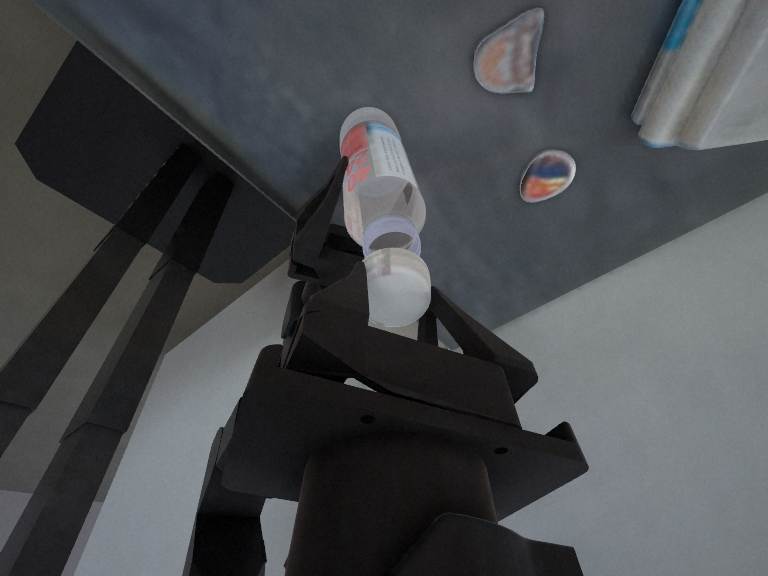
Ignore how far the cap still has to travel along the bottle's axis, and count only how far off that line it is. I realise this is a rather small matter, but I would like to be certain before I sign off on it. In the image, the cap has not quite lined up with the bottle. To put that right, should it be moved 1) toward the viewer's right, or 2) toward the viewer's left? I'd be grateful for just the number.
1
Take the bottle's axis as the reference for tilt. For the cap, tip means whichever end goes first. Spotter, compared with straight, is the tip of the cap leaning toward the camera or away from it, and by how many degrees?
Away from the camera, 8.8°
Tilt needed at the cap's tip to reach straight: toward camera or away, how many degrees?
Toward, 8.8°
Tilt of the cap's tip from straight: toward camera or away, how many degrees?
Away, 8.8°
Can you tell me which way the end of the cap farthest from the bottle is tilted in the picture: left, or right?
Left
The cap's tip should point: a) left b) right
a
